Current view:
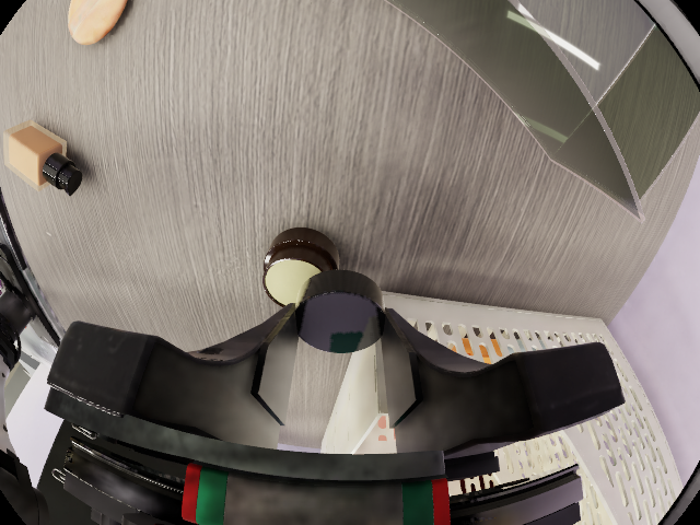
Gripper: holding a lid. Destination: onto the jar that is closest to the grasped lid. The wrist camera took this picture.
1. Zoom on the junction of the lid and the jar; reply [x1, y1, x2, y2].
[240, 160, 490, 410]
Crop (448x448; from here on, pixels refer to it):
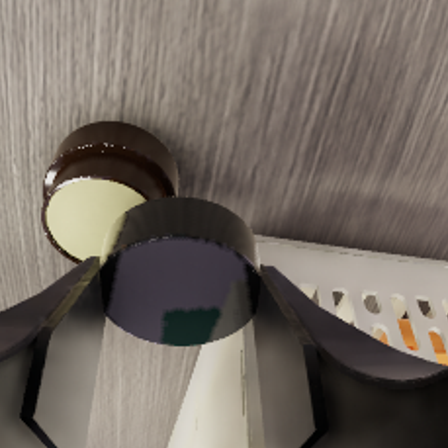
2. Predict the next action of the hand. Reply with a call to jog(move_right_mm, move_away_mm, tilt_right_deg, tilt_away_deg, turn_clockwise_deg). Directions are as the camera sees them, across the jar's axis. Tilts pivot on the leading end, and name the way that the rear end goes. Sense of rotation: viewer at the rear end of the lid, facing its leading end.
jog(-24.8, 5.7, -1, -1, 0)
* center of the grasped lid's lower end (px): x=180, y=257
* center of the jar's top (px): x=101, y=227
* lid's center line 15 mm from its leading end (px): x=178, y=296
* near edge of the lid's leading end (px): x=194, y=197
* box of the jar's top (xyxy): [40, 175, 165, 272]
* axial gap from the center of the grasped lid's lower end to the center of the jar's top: 14 mm
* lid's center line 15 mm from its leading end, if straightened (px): x=177, y=295
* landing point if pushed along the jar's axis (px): x=182, y=227
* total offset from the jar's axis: 25 mm
